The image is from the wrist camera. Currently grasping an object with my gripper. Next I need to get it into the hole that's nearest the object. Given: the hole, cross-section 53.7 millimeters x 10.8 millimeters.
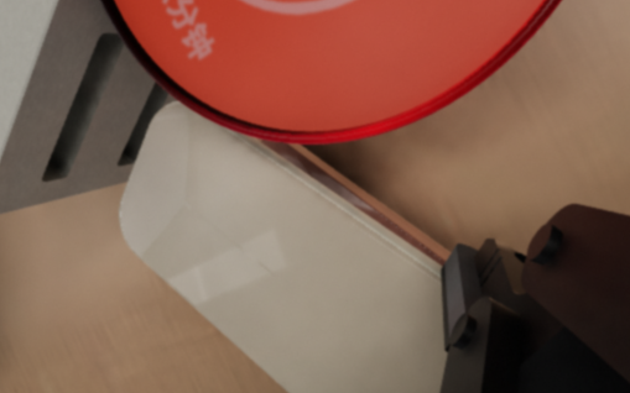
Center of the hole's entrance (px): (82, 111)
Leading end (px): (141, 160)
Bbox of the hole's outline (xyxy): [39, 32, 128, 183]
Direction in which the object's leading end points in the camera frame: [-0.77, -0.52, 0.37]
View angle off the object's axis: 52.8°
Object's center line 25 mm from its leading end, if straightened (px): (203, 211)
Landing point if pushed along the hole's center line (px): (82, 112)
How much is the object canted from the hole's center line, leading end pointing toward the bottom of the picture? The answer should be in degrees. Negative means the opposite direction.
0.7
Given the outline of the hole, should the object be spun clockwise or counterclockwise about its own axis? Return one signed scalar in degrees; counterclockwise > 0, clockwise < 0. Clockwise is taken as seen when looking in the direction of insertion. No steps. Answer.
0.7
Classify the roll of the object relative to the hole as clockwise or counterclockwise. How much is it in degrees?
0.7° clockwise
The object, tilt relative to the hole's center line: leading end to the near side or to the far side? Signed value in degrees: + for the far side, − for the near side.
10.0
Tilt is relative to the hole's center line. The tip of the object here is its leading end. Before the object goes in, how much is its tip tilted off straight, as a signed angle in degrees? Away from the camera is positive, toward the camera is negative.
+10.0°
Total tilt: 10.0°
